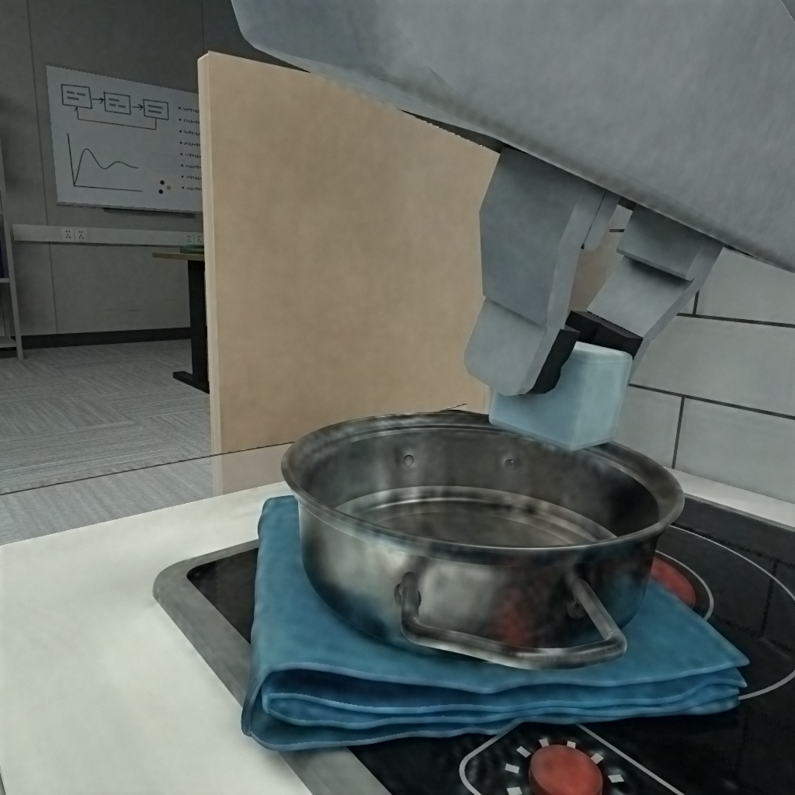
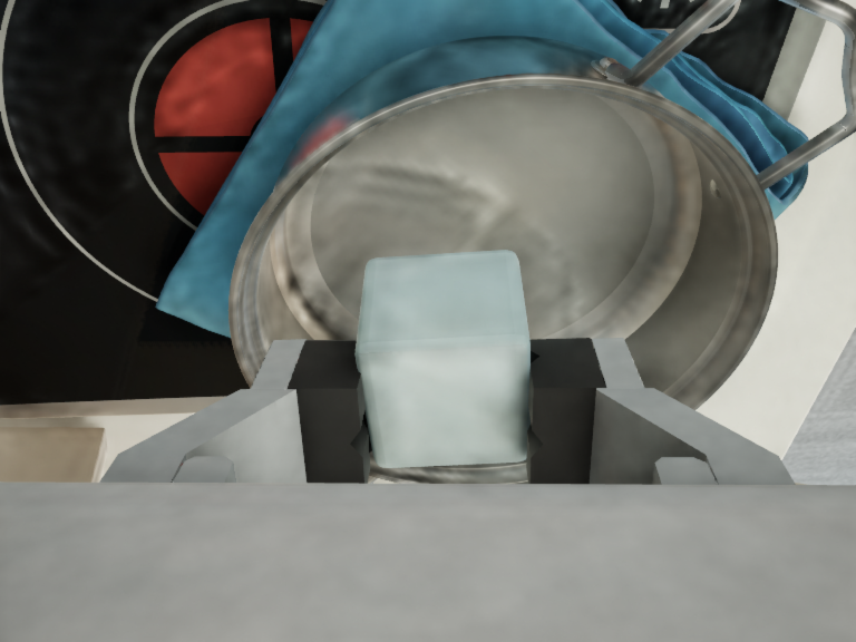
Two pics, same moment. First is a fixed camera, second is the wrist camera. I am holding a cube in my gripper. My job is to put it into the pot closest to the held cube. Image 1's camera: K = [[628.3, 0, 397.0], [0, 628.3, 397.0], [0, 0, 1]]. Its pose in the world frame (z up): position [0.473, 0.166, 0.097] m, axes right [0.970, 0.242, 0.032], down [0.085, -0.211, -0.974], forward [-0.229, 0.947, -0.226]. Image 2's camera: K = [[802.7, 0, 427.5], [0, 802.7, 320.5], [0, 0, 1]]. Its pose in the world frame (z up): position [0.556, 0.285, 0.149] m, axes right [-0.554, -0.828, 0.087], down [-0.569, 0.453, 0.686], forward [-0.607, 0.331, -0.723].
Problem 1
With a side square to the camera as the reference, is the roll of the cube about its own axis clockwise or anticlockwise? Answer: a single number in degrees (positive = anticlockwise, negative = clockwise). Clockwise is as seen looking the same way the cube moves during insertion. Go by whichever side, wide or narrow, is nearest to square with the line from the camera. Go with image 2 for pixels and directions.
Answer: 3
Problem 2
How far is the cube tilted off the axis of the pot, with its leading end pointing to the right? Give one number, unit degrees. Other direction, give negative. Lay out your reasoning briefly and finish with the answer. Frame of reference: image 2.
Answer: Leading end at [445, 310]
20 mm back along its center line: [446, 395]
If it were straight, that would be at [459, 402]
The difference has a component of 10.9 px to the left
At about 6.83 px/mm, that's 10.9 / 6.83 = 1.6 mm
Its back end leans asin(1.6 / 20) = 5° that way, so its leading end points to the right
=> 5
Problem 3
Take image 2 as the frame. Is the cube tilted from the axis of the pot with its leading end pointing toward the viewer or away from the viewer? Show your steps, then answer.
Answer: Leading end at [445, 310]
20 mm back along its center line: [446, 395]
If it were straight, that would be at [459, 402]
The difference has a component of 8.5 px toward the viewer
At about 4.48 px/mm, that's 8.5 / 4.48 = 1.9 mm
Its back end leans asin(1.9 / 20) = 5° that way, so its leading end points away from the viewer
=> Away
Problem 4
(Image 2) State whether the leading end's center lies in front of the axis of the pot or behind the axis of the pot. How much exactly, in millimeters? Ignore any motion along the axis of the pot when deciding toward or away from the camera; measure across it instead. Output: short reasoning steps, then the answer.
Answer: Image 2: leading end at [445, 310], pot at [505, 328]
Image 1: leading end at [550, 433], pot at [475, 462]
Let g be the gap along the axis, d the offset away from image 2's camera, and s the offset to the right in image 2
s ≈ -9.6 mm
In image 2 it looks -5.0 mm out along the axis: 0.71 g + 0.7 d + 0.03 s = -5.0
In image 1 it looks 18.3 mm across the axis (right is positive): -0.87 d - 0.49 s = 18.3
Solving: g = 8.8 mm, d = -15.6 mm
=> 15.6 mm in front
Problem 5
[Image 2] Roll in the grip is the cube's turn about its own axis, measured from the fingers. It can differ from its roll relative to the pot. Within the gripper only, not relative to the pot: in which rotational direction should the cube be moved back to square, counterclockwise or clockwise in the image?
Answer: Clockwise
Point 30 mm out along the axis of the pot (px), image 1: [483, 348]
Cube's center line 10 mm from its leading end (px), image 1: [558, 396]
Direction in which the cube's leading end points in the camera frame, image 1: [-0.16, 0.96, 0.22]
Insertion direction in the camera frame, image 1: [-0.03, 0.97, 0.23]
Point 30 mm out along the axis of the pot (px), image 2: [534, 459]
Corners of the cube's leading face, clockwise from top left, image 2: [365, 254], [517, 244], [518, 361], [382, 369]
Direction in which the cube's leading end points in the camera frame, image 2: [0.01, -0.63, 0.78]
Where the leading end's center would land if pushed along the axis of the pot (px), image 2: [440, 275]
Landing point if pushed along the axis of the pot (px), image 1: [547, 466]
